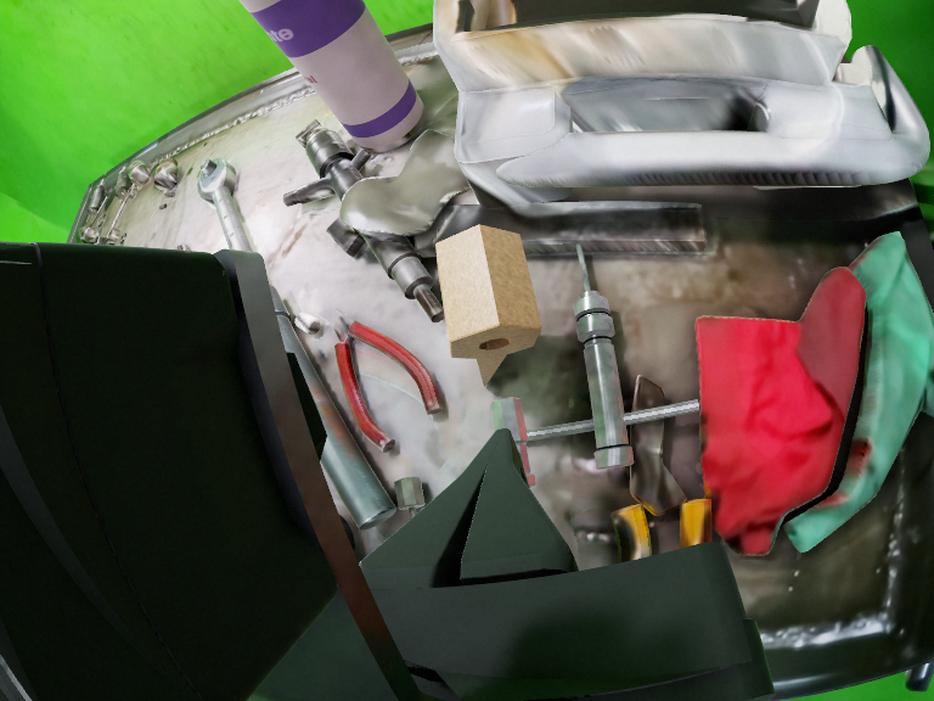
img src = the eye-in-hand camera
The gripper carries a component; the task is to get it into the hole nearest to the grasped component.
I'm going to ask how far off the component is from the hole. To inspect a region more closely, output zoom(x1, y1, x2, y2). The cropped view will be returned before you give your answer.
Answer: zoom(440, 330, 570, 460)
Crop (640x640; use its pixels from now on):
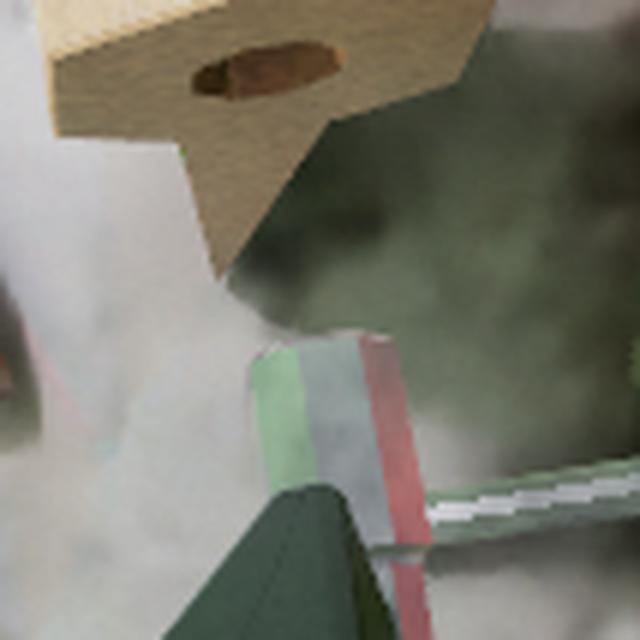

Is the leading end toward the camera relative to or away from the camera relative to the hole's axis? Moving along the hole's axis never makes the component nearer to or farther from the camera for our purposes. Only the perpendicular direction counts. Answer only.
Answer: Toward

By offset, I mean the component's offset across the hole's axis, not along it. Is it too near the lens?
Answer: Yes

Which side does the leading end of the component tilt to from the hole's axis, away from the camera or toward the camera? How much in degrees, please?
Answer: Away, 4°

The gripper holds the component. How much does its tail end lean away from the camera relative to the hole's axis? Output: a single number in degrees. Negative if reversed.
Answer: -4
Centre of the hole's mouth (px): [268, 71]
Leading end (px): [318, 352]
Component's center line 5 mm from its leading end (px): [329, 413]
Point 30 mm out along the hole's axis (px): [333, 427]
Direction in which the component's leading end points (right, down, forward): [-0.14, -0.91, 0.38]
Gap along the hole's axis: 24.5 mm
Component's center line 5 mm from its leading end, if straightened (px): [329, 414]
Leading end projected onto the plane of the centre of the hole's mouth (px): [264, 57]
